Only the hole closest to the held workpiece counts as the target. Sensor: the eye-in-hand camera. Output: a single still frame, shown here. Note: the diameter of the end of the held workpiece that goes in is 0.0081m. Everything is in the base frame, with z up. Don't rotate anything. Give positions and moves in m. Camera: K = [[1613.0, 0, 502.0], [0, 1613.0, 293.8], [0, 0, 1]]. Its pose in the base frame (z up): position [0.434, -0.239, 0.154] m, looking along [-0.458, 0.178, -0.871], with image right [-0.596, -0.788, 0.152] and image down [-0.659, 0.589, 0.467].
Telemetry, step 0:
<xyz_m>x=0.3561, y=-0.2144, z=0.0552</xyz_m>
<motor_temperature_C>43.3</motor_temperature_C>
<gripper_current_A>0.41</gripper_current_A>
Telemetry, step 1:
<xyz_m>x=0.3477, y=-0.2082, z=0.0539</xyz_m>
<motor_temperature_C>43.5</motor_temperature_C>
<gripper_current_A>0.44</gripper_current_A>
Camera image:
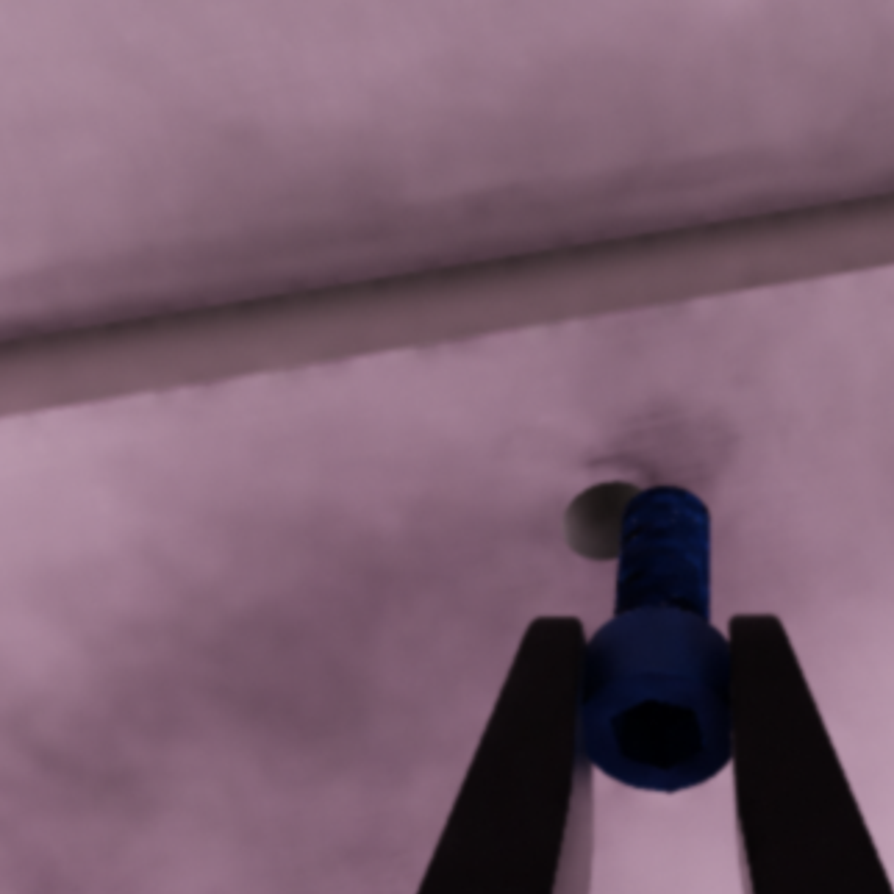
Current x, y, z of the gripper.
x=0.3477, y=-0.2082, z=0.0539
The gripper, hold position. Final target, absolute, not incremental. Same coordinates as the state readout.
x=0.3477, y=-0.2082, z=0.0539
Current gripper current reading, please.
0.44 A
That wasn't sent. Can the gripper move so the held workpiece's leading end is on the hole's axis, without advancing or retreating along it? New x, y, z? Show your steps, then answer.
Now at x=0.3477, y=-0.2082, z=0.0539
Move by x=0.0007, y=0.0051, z=0.0000
x: 0.3477 + 0.0007 = 0.3484
y: -0.2082 + 0.0051 = -0.2031
z: 0.0539 + 0.0000 = 0.0539
Answer: x=0.3484, y=-0.2031, z=0.0539
